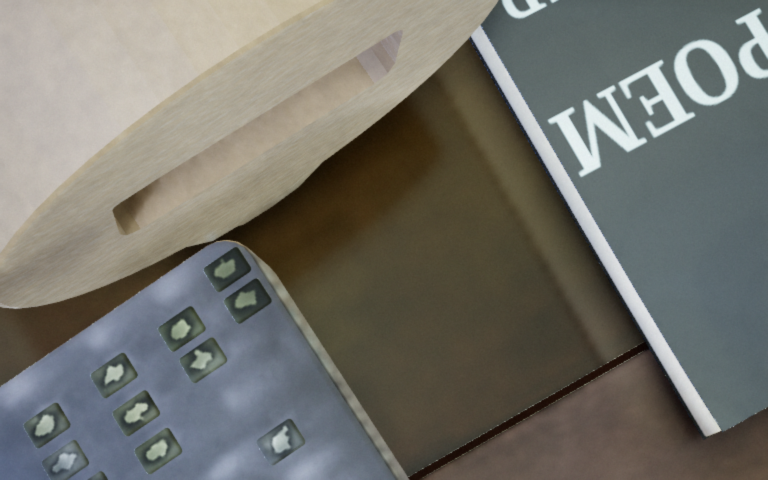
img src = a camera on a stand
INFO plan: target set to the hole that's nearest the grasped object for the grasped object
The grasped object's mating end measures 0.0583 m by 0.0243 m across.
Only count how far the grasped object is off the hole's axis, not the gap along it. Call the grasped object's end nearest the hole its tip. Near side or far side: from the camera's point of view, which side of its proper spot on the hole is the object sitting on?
Near side
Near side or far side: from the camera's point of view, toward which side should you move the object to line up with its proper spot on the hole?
Far side
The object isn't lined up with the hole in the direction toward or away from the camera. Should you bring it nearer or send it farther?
Farther
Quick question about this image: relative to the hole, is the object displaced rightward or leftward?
It's displaced leftward.
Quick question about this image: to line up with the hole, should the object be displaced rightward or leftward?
It should be displaced rightward.
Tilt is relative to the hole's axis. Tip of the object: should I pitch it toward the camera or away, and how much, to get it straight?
Toward, 7°
